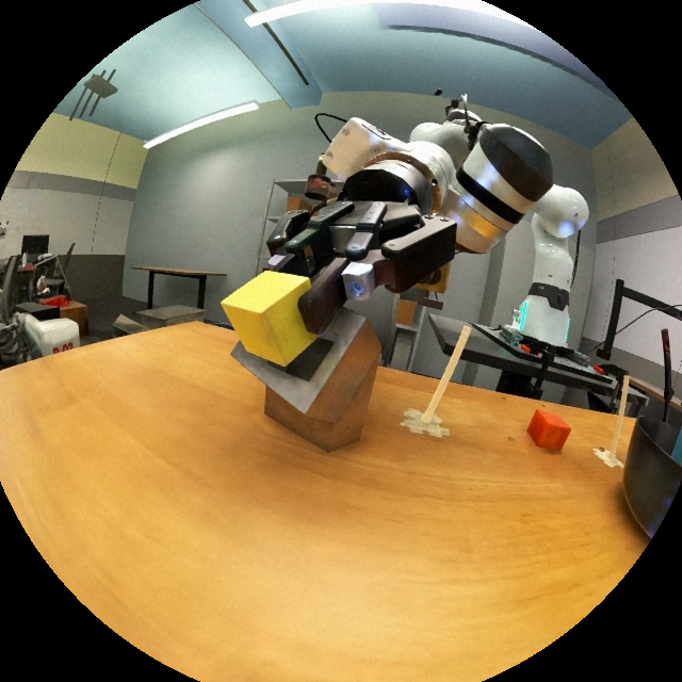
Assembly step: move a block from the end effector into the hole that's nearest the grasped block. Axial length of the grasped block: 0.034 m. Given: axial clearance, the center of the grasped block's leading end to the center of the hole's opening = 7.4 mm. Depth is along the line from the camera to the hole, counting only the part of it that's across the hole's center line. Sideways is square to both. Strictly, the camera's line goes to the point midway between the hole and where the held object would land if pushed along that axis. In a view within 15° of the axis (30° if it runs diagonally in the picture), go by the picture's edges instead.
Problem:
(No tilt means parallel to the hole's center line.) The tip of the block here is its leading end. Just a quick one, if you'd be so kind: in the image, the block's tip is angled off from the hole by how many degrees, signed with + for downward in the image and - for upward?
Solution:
+22°

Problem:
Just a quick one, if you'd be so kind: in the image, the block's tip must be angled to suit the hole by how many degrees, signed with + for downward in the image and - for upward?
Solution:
-22°

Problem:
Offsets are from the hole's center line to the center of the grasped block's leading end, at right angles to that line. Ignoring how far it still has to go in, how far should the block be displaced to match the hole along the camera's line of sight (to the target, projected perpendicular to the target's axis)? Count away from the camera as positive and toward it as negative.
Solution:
-6.4 mm

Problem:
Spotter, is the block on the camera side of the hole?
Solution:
No
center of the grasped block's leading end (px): (284, 342)
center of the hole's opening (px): (301, 349)
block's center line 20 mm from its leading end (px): (272, 313)
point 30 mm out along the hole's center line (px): (271, 326)
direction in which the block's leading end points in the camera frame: [0.14, 0.70, 0.70]
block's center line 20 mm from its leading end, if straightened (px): (263, 326)
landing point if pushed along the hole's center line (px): (290, 347)
